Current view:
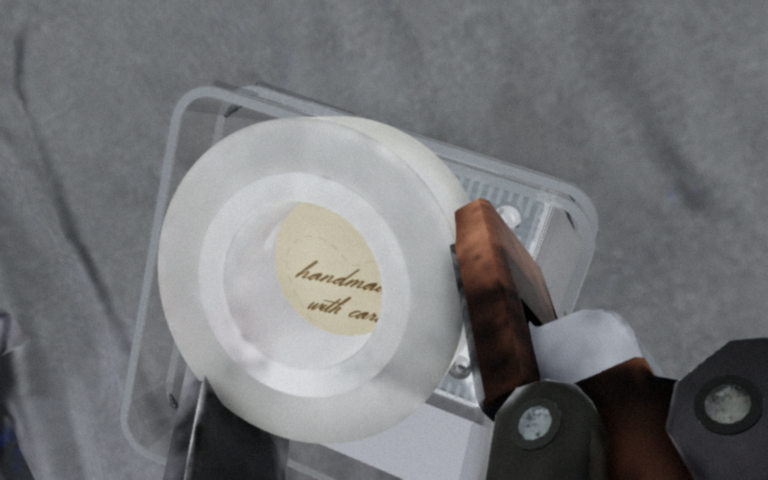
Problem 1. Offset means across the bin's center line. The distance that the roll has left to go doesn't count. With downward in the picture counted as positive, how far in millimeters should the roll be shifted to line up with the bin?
+27.2 mm

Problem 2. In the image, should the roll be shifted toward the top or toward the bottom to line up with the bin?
Toward the bottom

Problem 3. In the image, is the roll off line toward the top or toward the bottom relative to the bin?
Toward the top

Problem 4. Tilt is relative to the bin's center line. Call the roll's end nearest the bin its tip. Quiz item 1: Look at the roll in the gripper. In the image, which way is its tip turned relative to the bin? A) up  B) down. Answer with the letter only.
B

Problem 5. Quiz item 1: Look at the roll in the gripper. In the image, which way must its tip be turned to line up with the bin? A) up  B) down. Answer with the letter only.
A

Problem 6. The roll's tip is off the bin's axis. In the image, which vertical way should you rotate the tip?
Up

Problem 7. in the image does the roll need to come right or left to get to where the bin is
left

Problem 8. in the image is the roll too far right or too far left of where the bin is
too far right

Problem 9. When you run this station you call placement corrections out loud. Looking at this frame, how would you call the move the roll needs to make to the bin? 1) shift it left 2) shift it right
1
